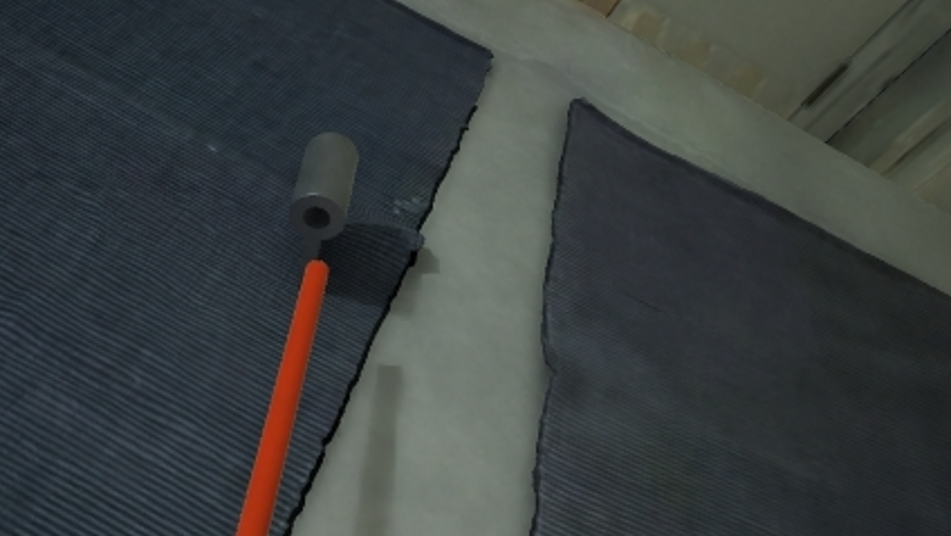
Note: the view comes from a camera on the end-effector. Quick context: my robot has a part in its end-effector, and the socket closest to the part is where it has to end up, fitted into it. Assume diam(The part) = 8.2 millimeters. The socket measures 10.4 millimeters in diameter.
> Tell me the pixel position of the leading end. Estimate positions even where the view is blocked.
[317, 268]
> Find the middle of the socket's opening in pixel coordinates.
[316, 218]
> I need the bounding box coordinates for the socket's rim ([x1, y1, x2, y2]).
[302, 207, 330, 229]
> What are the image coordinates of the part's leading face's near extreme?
[319, 260]
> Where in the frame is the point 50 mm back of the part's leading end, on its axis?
[291, 375]
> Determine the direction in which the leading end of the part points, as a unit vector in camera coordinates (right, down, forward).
[0.18, -0.74, 0.65]
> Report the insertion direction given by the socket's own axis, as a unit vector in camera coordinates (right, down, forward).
[0.17, -0.76, 0.63]
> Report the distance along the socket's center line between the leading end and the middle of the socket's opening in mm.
28 mm
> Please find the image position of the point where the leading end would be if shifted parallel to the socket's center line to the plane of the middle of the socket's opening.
[329, 216]
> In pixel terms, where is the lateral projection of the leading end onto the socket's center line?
[304, 270]
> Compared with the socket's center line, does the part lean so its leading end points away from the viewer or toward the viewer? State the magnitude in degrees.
away, 1 degree
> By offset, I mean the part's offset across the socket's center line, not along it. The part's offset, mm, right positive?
5 mm
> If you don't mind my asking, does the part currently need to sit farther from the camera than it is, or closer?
farther
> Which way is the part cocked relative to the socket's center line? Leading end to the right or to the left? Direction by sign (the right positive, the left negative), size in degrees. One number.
1
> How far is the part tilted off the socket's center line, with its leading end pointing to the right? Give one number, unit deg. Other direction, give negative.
1
